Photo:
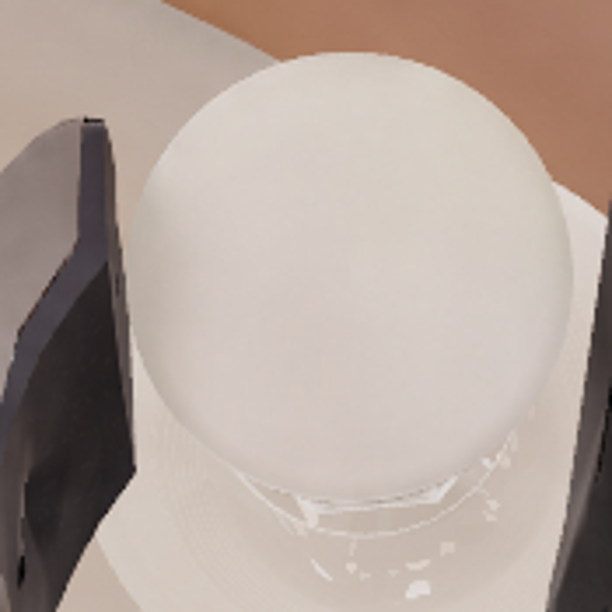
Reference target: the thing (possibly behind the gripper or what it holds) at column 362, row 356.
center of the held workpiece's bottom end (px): x=351, y=291
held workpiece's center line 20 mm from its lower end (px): x=346, y=265
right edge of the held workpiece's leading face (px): x=557, y=291
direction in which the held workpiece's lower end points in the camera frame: [0.01, 0.24, 0.97]
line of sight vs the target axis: 4°
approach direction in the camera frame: [0.01, 0.26, 0.97]
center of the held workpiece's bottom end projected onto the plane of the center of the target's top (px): x=352, y=302
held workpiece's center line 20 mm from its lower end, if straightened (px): x=348, y=259
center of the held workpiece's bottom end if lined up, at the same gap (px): x=362, y=348
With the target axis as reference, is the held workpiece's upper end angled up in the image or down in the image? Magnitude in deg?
down, 1°
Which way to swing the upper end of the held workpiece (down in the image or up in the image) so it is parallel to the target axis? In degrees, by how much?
up, 1°
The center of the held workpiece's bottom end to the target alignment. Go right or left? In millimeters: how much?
right, 1 mm
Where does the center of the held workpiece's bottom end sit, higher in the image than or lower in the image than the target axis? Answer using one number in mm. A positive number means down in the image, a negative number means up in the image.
-4
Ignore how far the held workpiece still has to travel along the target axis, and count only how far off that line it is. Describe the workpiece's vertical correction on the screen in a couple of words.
Move it down
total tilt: 1°
